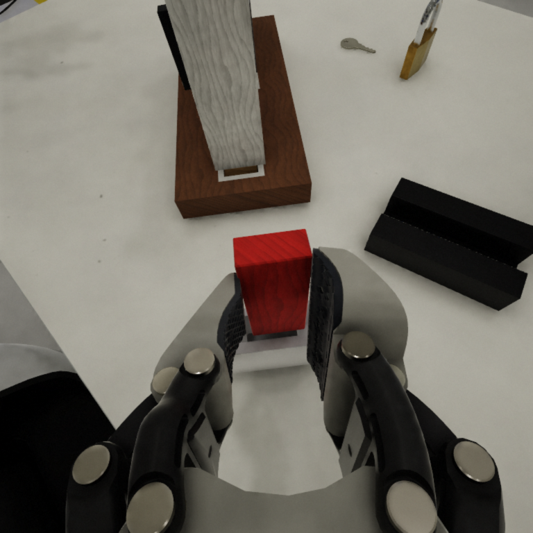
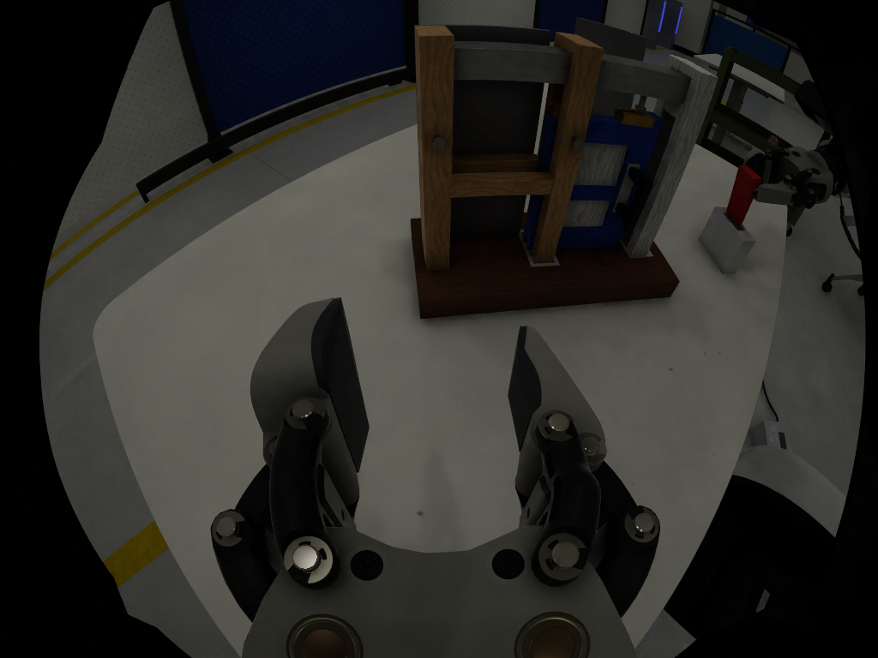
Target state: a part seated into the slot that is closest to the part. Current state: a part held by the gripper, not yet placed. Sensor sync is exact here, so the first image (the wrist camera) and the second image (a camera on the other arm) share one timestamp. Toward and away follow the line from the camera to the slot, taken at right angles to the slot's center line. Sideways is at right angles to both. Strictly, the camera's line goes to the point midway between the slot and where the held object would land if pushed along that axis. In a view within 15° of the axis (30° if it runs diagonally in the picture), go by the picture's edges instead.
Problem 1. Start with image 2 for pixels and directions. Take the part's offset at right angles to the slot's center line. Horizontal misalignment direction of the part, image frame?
left

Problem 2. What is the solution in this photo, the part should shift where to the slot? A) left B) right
B

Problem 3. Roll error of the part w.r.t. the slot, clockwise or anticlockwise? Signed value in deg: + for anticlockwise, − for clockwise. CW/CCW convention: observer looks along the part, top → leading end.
1

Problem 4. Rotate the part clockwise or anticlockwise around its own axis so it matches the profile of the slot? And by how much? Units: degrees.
1° clockwise

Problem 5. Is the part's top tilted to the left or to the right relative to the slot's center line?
Left

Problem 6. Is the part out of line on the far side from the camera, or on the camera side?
On the far side from the camera, 4.7 mm.

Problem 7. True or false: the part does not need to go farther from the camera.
True

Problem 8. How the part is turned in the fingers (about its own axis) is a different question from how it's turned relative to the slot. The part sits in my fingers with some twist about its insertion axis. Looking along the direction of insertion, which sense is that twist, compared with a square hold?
Counterclockwise
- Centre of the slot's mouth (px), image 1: (269, 325)
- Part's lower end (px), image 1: (278, 328)
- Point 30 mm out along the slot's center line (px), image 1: (264, 306)
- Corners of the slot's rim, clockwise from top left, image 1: (238, 316), (296, 309), (300, 335), (240, 342)
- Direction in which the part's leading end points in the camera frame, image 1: [0.07, 0.60, 0.80]
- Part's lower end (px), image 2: (733, 218)
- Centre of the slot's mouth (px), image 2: (734, 221)
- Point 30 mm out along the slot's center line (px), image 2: (744, 202)
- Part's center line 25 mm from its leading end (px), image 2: (739, 202)
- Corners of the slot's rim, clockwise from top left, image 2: (723, 212), (730, 213), (745, 231), (737, 230)
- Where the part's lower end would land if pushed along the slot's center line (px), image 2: (733, 219)
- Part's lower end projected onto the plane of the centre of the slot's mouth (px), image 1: (278, 329)

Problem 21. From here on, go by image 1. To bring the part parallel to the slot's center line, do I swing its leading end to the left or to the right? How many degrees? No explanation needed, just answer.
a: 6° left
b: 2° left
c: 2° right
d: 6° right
c

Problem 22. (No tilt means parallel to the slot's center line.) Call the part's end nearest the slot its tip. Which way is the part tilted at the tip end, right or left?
Left
